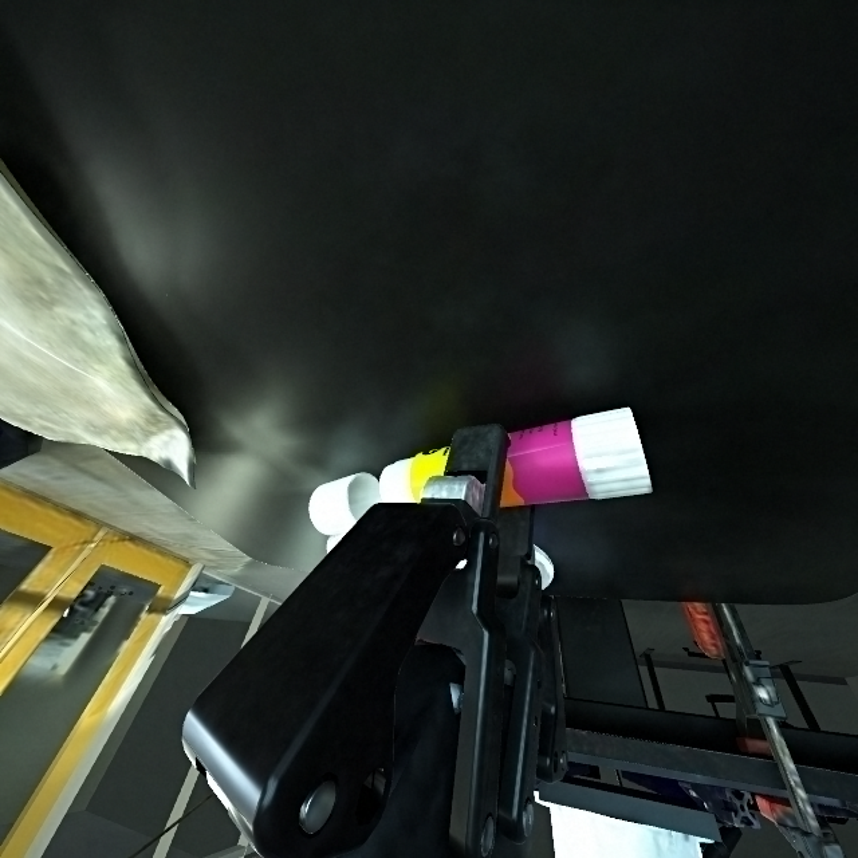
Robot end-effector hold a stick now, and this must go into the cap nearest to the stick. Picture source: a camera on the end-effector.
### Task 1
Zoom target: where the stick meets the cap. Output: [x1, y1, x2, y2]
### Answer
[330, 310, 670, 650]
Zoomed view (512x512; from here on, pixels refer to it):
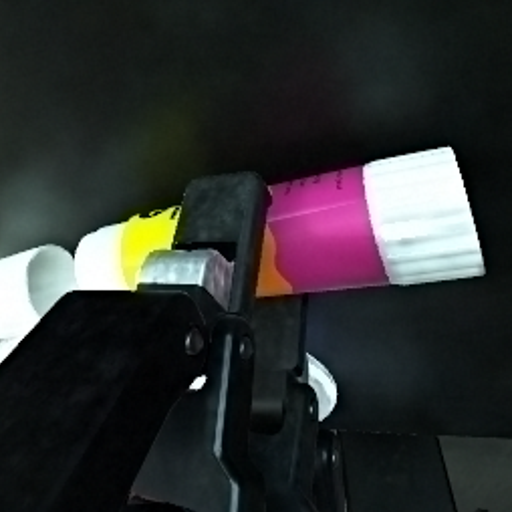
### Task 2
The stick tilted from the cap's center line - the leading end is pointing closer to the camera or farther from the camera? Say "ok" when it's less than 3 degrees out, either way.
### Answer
ok
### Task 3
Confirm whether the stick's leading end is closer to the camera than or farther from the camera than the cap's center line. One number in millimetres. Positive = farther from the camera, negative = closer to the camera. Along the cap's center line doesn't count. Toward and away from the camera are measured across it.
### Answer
-0.4
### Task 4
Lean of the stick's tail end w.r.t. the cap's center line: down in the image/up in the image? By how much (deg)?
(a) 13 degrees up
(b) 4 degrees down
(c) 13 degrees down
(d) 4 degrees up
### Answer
b
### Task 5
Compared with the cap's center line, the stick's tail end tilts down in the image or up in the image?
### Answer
down
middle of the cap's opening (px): (56, 285)
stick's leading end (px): (97, 267)
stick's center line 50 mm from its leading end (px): (233, 246)
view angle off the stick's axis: 51 degrees
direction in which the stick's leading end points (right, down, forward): [-0.83, 0.22, 0.51]
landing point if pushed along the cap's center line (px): (54, 278)
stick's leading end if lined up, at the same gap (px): (99, 275)
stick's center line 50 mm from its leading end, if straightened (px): (231, 233)
